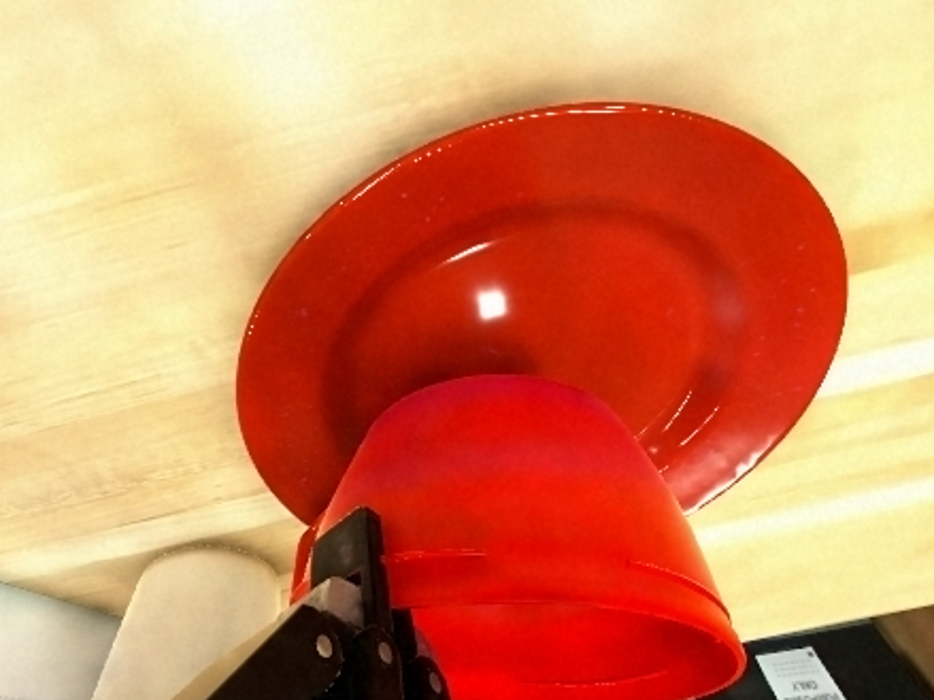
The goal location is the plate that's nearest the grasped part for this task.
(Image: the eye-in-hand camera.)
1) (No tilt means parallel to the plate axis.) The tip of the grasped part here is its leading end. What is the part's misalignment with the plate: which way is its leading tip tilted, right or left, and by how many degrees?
Right, 11 degrees
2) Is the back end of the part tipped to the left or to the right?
left
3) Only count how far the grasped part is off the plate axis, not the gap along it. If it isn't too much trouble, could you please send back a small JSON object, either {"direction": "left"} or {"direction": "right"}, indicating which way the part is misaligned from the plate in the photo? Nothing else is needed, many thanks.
{"direction": "left"}
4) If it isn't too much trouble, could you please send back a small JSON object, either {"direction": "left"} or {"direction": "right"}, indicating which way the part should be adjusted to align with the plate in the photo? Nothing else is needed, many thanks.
{"direction": "right"}
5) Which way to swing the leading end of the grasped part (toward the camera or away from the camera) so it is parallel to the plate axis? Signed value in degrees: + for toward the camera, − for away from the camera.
-7
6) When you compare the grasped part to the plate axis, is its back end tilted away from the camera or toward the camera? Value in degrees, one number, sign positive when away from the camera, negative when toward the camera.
7
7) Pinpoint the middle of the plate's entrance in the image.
(540, 411)
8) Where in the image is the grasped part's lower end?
(490, 445)
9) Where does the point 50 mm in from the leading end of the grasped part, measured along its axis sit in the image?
(497, 569)
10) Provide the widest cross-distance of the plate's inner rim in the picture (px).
603 px
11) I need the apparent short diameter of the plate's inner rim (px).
419 px
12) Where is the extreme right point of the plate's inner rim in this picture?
(835, 320)
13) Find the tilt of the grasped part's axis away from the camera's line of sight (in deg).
58°
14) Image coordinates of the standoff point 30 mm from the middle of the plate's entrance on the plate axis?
(561, 465)
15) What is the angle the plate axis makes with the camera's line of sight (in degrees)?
49°
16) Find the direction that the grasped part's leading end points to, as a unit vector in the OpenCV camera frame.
[0.06, -0.73, 0.68]
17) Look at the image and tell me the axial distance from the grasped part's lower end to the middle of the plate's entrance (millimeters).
15.4 mm
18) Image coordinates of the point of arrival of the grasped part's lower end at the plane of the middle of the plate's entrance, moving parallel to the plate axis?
(482, 418)
